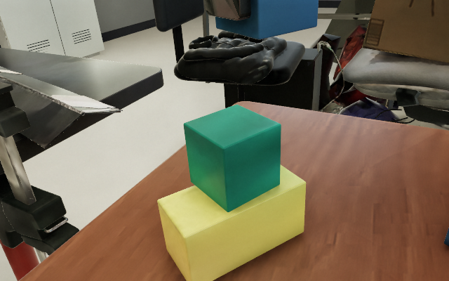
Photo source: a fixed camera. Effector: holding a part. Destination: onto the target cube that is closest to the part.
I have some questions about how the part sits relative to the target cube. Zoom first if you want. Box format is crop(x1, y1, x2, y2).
crop(120, 0, 380, 260)
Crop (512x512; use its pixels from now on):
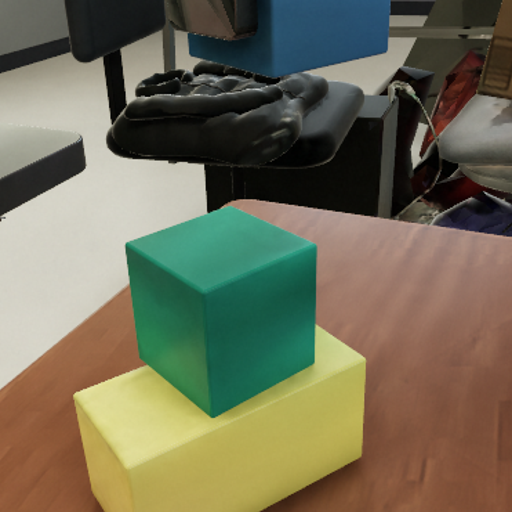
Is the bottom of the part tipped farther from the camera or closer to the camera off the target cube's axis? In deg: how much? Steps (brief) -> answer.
Bottom at [285, 55]
10 mm back along its center line: [284, 3]
If it were straight, that would be at [284, 3]
The difference has a component of 0.1 px closer to the camera
At about 0.73 px/mm, that's 0.1 / 0.73 = 0.1 mm
Its upper end leans asin(0.1 / 10) = 1° that way, so its bottom points farther from the camera
Final answer: 1° farther
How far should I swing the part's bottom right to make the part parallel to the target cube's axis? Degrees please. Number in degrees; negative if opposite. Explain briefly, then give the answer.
Bottom at [285, 55]
10 mm back along its center line: [284, 3]
If it were straight, that would be at [284, 3]
The difference has a component of 0.4 px left
At about 5.06 px/mm, that's 0.4 / 5.06 = 0.1 mm
Its upper end leans asin(0.1 / 10) = 1° that way, so its bottom points right
Final answer: -1
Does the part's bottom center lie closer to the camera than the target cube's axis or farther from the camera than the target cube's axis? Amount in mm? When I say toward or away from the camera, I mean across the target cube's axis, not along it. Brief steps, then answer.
Bottom at [285, 55], target cube at [218, 242]
Gap along the axis ≈ 33.1 mm
Pushed straight on, it lands at [285, 204]
Its miss has a component of 36.2 px farther from the camera
Scale that way ≈ 1.9 px/mm
Offset = 36.2 / 1.9 = 19.1 mm
Final answer: 19.1 mm farther
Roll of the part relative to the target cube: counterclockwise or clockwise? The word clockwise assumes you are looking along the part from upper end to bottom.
clockwise
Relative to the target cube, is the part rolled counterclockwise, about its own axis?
no
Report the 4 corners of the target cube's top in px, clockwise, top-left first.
[122, 241], [230, 203], [319, 243], [203, 292]
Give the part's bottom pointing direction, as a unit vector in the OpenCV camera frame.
[0.07, 0.87, 0.49]
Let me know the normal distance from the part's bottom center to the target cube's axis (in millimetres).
24.0
